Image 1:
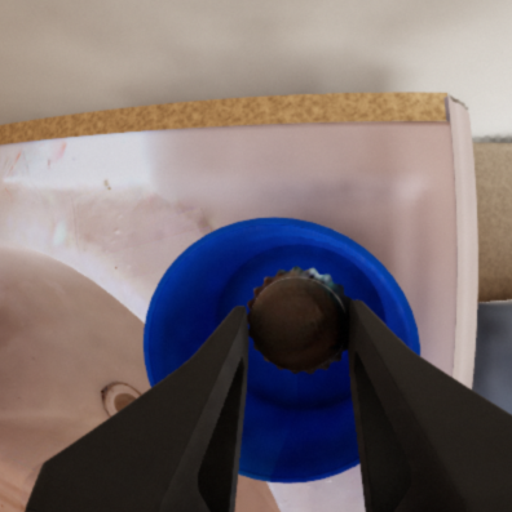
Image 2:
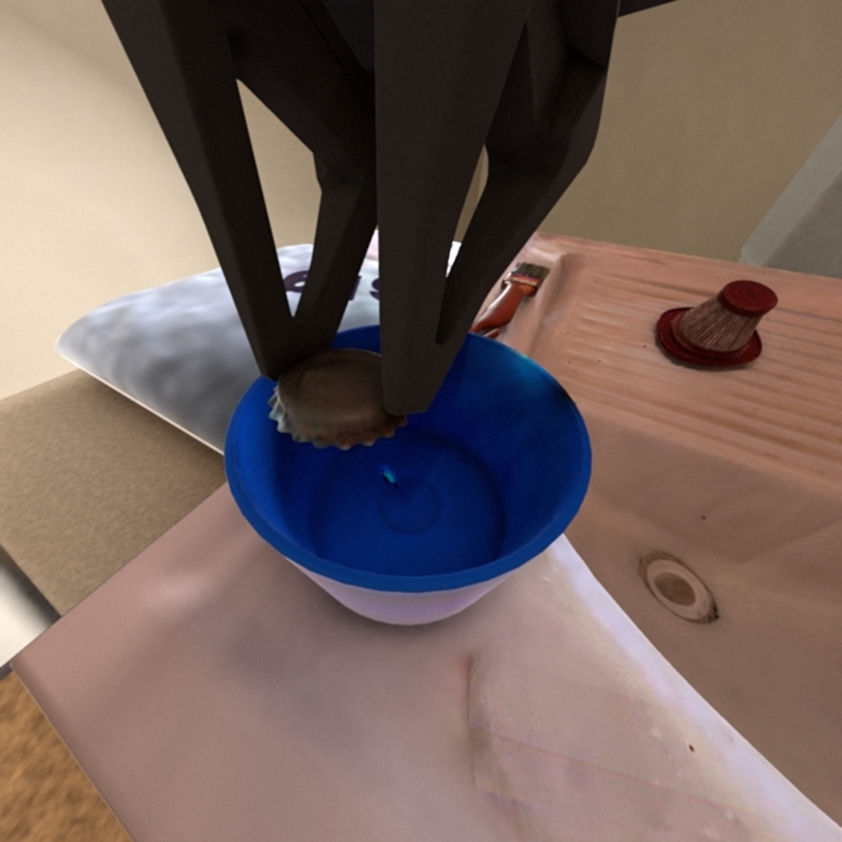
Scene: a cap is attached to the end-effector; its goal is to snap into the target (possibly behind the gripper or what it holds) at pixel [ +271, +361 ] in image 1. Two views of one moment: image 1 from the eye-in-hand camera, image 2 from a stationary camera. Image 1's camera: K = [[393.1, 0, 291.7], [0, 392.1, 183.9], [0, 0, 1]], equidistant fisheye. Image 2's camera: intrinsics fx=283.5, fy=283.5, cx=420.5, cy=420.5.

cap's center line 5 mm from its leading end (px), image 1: (296, 326)
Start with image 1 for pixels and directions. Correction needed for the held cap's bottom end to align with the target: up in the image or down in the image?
down
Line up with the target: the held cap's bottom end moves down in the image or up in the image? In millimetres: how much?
15.2 mm down
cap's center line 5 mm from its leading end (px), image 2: (344, 379)
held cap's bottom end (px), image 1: (299, 322)
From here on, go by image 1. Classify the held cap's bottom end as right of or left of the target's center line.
right
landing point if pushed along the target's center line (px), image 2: (350, 422)
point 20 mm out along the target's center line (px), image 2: (415, 337)
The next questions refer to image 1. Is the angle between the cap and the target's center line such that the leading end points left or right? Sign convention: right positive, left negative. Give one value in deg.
2
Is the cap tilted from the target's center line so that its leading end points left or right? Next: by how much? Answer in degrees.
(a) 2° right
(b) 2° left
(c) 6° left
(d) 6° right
a
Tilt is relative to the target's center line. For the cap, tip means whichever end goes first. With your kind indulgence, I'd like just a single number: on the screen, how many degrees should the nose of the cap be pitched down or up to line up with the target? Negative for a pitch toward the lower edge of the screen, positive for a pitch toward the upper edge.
-4°
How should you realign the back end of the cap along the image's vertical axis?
Tilt it up
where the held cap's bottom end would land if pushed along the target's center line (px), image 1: (303, 317)
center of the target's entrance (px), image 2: (413, 401)
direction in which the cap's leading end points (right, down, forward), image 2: [-0.10, 0.73, 0.67]
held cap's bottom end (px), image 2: (346, 397)
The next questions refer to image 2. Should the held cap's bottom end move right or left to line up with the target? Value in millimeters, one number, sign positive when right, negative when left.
17.3
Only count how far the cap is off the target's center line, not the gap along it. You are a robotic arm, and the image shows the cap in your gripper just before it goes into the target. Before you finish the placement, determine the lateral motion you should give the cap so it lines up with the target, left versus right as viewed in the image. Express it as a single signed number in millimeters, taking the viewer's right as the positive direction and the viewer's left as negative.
+17.3 mm
